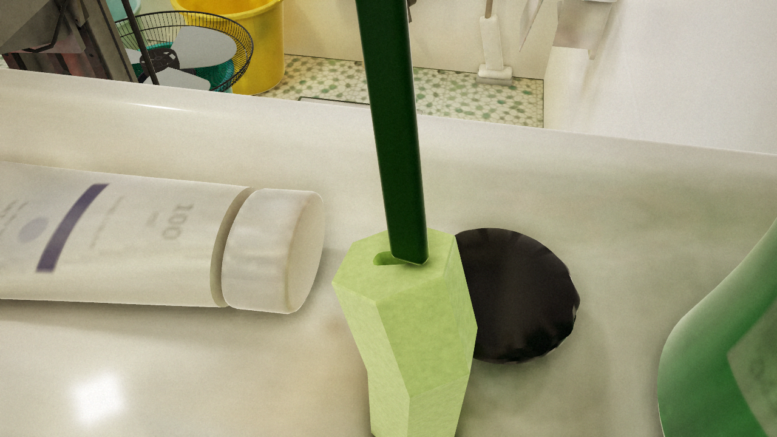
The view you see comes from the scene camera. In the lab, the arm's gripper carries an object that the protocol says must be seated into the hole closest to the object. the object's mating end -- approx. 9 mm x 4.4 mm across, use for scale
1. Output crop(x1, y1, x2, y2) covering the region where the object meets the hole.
crop(300, 120, 470, 290)
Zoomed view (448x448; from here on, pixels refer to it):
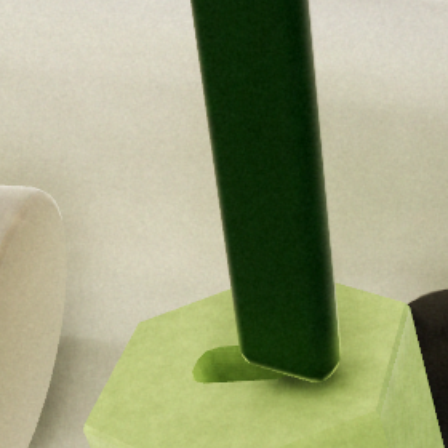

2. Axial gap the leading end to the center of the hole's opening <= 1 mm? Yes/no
Yes

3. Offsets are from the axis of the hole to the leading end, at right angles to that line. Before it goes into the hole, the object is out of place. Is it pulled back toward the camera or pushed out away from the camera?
Pulled back

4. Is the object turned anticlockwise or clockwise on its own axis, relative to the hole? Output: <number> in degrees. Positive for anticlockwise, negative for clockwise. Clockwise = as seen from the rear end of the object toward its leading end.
-17

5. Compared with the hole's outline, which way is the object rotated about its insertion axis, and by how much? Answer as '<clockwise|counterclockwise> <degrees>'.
clockwise 17

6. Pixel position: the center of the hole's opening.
(246, 362)

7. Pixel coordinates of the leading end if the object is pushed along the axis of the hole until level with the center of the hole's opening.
(294, 372)

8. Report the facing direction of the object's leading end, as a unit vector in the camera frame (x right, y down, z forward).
[0.11, 0.83, 0.55]

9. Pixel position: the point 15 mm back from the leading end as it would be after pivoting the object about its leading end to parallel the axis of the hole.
(247, 218)

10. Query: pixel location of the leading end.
(291, 364)

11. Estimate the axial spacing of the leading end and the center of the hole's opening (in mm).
1

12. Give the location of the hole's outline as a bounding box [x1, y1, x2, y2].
[192, 342, 302, 383]

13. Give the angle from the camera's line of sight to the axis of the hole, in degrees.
57

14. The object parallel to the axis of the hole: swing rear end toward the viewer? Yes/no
No

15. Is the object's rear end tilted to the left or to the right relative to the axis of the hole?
Right

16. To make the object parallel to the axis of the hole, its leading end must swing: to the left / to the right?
Right

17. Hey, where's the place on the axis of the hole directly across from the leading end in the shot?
(244, 354)
